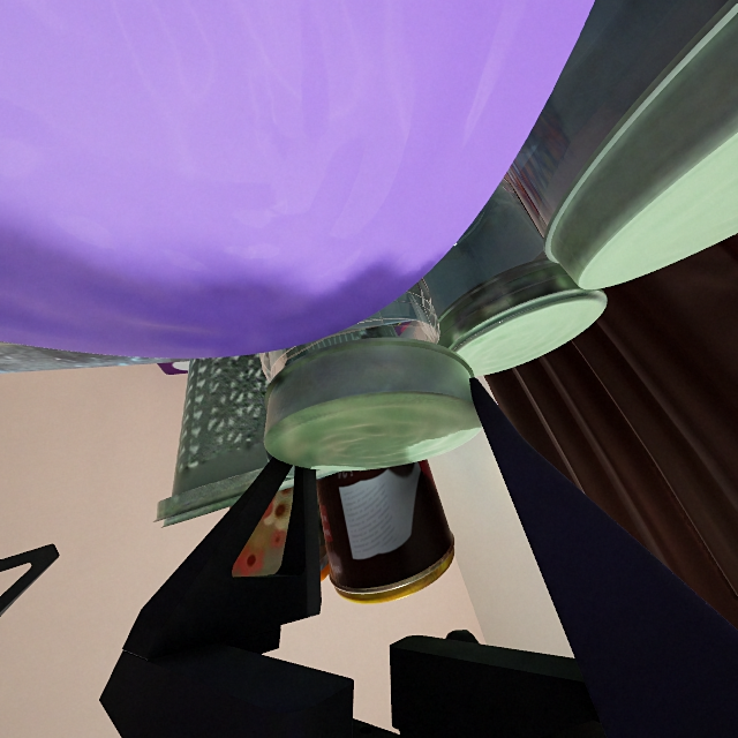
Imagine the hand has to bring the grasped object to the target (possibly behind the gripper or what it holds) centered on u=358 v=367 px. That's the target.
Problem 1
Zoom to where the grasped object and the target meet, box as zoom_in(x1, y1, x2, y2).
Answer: zoom_in(110, 160, 520, 570)
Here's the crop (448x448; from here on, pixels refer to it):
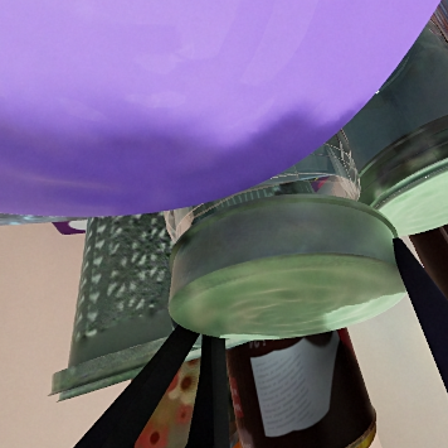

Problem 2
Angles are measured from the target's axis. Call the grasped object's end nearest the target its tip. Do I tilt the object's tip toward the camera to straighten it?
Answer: Yes.

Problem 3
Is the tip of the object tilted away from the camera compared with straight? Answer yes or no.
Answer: yes

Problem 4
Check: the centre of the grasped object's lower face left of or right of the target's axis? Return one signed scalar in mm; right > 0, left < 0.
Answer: 2

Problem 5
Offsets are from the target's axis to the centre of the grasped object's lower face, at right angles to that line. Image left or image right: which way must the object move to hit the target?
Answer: Image left

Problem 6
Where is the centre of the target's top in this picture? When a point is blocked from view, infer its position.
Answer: (271,226)

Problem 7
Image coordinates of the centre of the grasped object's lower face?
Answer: (286,269)

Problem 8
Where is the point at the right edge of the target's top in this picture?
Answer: (358,202)

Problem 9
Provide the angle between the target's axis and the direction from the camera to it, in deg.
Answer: 71 degrees

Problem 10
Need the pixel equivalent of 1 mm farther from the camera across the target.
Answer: 0.7

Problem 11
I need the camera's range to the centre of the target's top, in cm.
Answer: 11.9 cm

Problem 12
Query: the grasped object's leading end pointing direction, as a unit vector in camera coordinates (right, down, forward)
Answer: [-0.10, -0.80, 0.59]

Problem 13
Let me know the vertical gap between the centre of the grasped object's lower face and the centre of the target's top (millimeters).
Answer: 22 mm

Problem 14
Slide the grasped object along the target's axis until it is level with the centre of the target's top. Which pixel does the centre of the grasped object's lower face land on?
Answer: (274,225)

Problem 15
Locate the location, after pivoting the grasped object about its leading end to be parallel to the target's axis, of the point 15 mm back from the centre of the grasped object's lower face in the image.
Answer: (295,303)
